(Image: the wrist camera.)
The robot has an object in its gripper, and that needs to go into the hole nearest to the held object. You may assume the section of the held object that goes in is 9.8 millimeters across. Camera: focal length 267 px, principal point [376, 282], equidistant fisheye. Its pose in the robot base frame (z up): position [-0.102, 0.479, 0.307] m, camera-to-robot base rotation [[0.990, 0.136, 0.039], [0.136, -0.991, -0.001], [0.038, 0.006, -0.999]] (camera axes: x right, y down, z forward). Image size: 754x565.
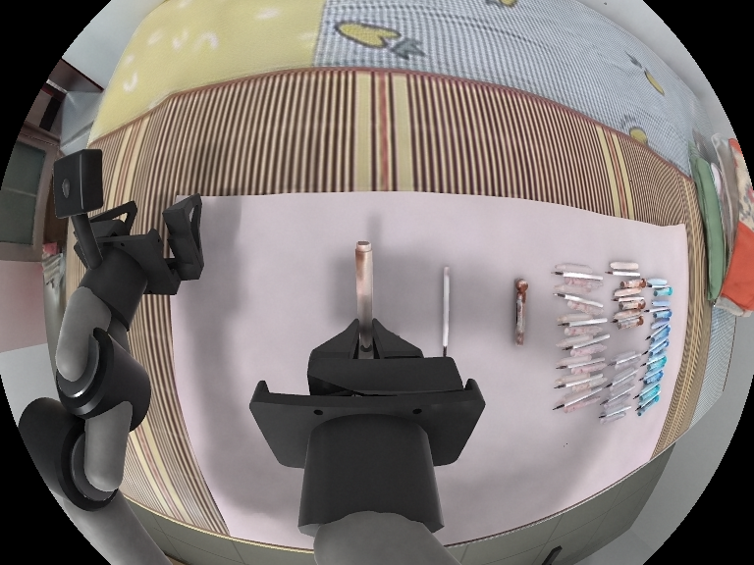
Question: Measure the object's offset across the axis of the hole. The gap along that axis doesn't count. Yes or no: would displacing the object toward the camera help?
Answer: No

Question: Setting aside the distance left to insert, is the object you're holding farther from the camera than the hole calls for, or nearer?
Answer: Nearer

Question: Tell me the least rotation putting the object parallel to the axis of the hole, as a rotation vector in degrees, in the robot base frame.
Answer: [-2, 0, 0]
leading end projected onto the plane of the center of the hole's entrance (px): [366, 350]
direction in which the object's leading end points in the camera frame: [0.00, 0.89, 0.46]
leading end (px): [366, 346]

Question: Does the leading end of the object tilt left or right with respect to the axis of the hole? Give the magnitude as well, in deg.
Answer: 0°
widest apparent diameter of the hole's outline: 13 px
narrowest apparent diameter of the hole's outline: 8 px
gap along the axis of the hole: 3.5 mm
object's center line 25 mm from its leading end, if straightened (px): [365, 320]
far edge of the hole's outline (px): [366, 343]
